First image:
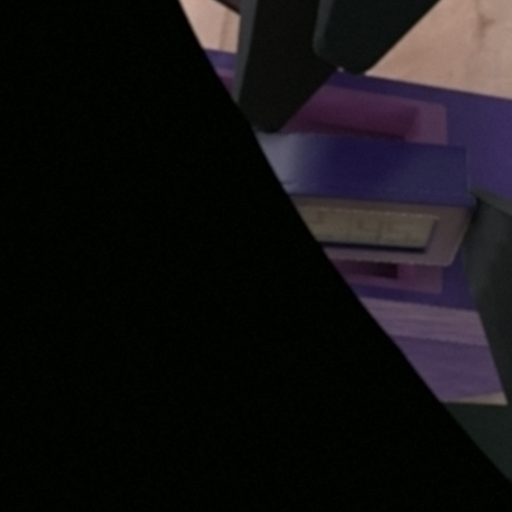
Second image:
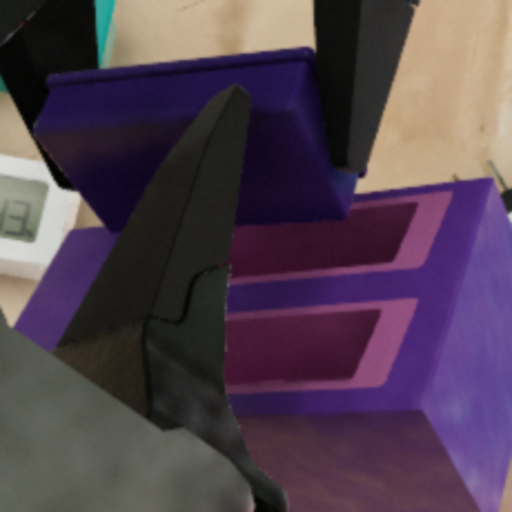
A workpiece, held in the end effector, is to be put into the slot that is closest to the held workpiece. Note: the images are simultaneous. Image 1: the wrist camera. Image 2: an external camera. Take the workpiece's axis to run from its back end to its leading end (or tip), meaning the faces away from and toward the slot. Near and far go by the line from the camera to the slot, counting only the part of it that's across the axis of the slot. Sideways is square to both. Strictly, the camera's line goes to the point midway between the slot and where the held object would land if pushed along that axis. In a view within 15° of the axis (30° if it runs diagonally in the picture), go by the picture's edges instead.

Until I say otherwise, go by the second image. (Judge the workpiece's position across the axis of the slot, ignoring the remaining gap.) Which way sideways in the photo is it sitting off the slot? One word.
left

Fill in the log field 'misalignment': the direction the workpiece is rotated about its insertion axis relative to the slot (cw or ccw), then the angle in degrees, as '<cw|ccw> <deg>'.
ccw 2

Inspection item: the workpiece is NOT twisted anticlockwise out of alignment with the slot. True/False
False

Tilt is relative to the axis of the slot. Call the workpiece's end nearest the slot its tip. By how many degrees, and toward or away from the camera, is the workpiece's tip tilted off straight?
9 degrees, away from the camera.

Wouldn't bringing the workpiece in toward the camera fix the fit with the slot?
Yes
